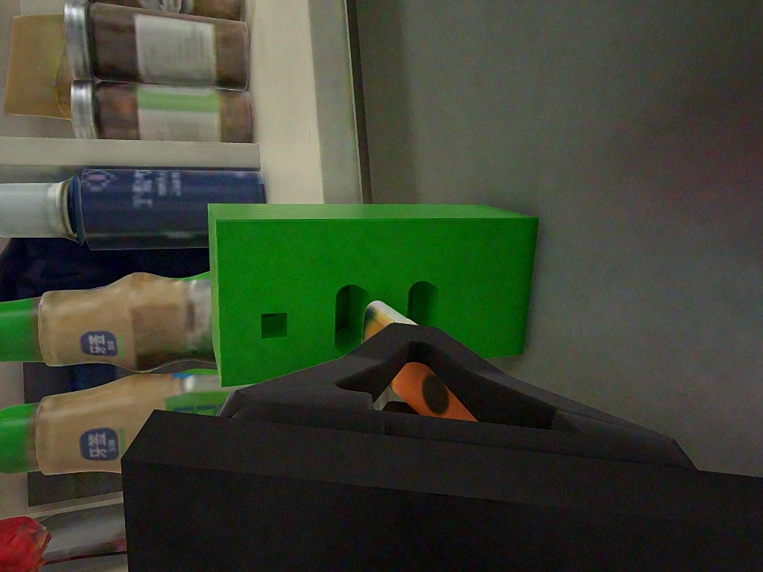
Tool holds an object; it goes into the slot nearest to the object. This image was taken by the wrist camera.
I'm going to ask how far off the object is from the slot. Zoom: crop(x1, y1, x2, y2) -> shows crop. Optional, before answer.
crop(310, 240, 480, 410)
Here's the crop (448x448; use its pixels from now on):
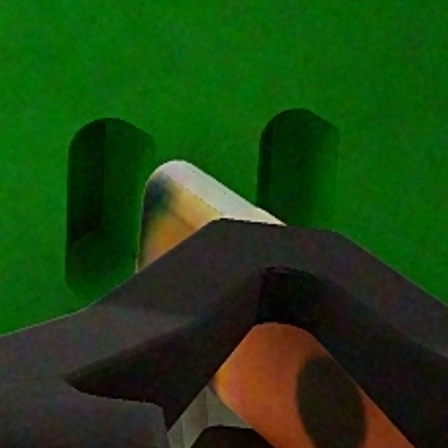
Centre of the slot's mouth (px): x=110, y=211
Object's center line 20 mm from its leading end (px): x=267, y=320
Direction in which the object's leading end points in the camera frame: [-0.56, -0.36, 0.75]
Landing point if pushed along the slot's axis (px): x=126, y=203
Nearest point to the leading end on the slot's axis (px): x=149, y=251

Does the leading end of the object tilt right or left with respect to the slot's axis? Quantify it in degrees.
14° left

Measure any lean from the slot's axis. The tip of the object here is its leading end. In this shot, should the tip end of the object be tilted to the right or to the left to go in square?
It should be tilted to the right.

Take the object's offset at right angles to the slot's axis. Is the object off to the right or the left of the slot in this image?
The right

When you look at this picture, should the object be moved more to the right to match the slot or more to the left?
left

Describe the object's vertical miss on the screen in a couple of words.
Too far up

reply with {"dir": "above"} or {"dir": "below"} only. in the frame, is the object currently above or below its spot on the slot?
{"dir": "above"}

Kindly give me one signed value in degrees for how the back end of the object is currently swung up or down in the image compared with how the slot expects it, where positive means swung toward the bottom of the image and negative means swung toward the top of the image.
+8°

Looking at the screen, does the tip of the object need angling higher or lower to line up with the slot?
Lower
